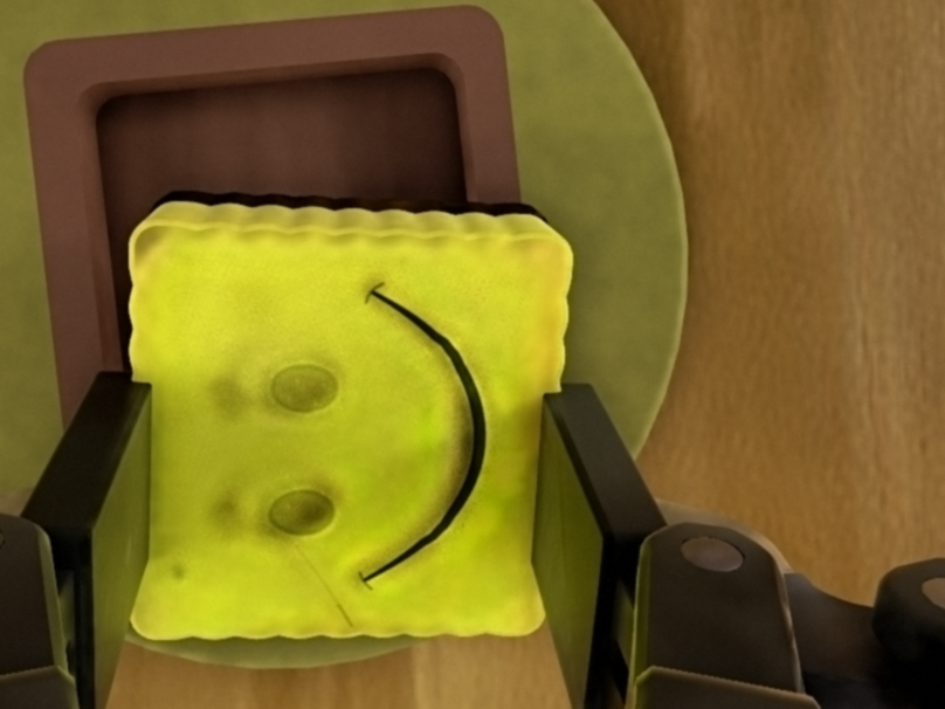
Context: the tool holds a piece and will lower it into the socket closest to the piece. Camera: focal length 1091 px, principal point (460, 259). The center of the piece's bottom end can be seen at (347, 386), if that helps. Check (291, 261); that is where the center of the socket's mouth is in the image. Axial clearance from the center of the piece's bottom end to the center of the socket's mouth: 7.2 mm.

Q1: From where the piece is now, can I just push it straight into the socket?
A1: Not yet. Swing the piece's back end 10.6° toward the top of the picture, pivoting on its leading end. Twist it 8.1° anticlockwise, as seen from its back end. Move the piece 7.9 mm to the left and 16.8 mm toward the top of the picture. Then slide it straight in.

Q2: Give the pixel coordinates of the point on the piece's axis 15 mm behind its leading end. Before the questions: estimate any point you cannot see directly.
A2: (349, 424)

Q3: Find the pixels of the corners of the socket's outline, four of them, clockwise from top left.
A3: (71, 85), (461, 50), (502, 430), (116, 480)

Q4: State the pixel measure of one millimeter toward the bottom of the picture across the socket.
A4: 7.1

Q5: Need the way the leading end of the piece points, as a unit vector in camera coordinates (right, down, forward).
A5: [-0.11, -0.19, 0.97]

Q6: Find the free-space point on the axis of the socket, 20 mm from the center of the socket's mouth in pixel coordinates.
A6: (283, 263)

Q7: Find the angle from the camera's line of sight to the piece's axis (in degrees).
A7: 17.6°

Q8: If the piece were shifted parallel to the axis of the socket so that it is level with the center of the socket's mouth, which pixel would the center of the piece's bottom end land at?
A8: (347, 380)

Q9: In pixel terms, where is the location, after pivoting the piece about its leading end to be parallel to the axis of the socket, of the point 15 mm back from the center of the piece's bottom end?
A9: (347, 401)
